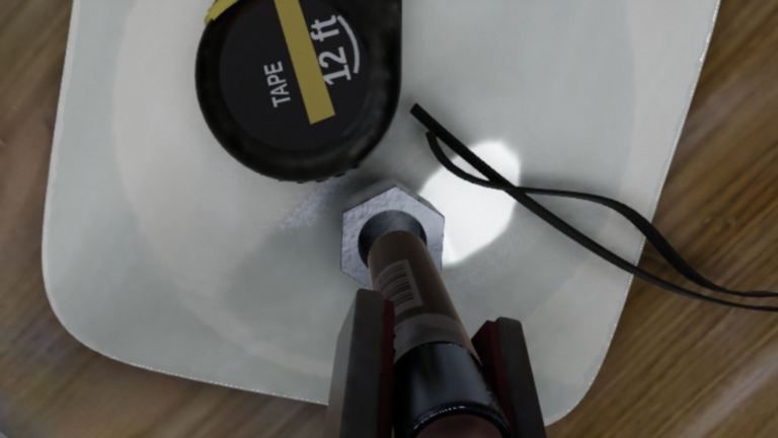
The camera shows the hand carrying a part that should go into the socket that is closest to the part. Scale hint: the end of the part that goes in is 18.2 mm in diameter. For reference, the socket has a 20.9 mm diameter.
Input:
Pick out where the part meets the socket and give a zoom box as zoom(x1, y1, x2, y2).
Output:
zoom(220, 160, 480, 420)
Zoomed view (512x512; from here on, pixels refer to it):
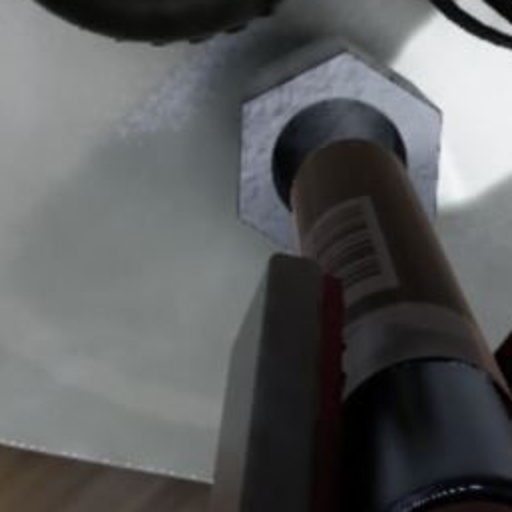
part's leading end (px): [350, 191]
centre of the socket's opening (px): [339, 165]
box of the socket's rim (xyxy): [271, 97, 407, 232]
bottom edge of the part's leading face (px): [348, 245]
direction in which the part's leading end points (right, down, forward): [-0.10, -0.33, 0.94]
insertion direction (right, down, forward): [-0.05, -0.16, 0.99]
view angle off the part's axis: 24°
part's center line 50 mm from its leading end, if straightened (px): [383, 304]
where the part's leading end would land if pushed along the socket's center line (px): [349, 188]
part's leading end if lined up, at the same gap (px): [340, 168]
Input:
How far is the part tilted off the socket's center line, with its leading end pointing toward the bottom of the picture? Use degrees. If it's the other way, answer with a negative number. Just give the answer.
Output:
-10
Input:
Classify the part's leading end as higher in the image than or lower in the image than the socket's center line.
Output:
lower
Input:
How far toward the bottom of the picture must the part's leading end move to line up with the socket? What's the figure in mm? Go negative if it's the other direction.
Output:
-3.5
